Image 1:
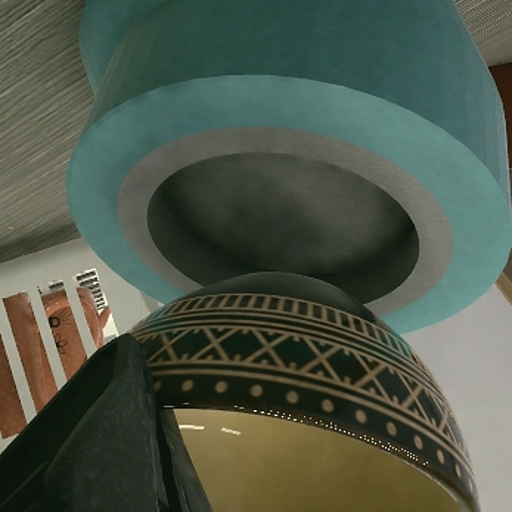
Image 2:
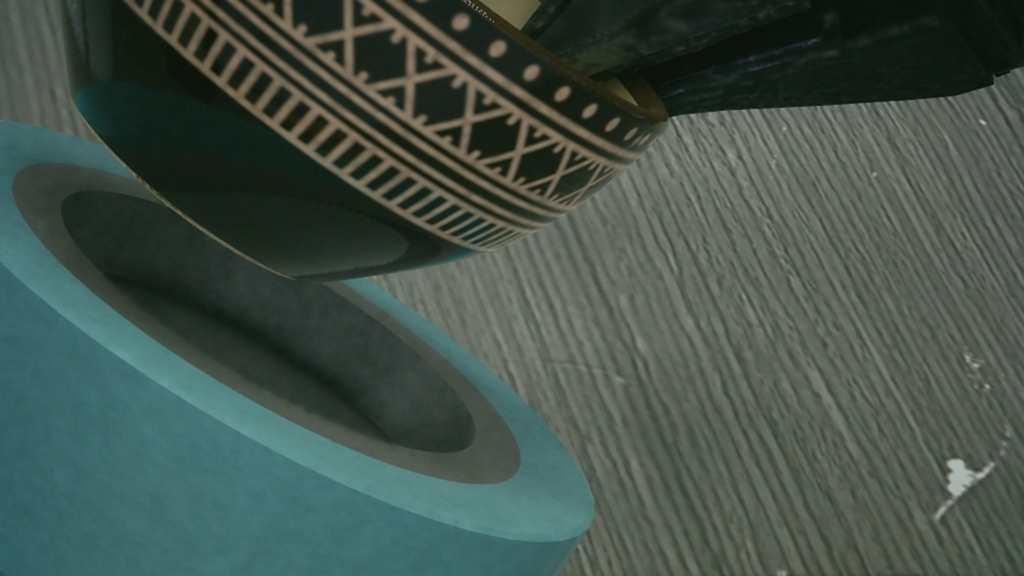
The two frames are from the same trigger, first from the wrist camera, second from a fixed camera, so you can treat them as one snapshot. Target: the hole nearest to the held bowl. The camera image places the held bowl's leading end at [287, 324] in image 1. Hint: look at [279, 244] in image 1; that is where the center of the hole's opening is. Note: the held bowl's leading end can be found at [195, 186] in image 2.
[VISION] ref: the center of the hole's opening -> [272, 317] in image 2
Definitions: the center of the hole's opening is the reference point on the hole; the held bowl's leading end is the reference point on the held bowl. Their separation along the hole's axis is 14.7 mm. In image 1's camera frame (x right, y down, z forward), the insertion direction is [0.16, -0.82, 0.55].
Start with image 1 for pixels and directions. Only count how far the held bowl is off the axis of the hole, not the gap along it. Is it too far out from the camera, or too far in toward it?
Too far out from the camera, 22.6 mm.
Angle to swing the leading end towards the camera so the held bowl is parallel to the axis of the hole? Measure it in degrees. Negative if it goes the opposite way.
8
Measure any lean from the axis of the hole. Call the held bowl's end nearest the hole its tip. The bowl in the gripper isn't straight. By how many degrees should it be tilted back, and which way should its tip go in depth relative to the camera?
8°, tip toward the camera
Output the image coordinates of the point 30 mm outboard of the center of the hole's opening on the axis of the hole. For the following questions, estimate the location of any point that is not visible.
[265, 332]
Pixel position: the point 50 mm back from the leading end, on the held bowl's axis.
[262, 473]
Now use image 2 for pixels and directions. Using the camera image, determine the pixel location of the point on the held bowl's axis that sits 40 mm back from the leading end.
[338, 4]
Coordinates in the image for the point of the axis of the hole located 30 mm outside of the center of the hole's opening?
[357, 173]
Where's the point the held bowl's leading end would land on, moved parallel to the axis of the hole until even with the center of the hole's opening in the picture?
[154, 257]
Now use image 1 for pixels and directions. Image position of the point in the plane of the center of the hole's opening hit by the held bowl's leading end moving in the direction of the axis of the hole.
[293, 285]
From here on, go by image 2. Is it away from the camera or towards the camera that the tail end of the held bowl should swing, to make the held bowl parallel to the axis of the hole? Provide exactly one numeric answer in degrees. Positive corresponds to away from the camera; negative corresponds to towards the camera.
-1
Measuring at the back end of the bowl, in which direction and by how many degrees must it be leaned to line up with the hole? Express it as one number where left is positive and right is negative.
+8°
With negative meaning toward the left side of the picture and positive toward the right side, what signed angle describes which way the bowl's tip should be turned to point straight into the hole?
+8°
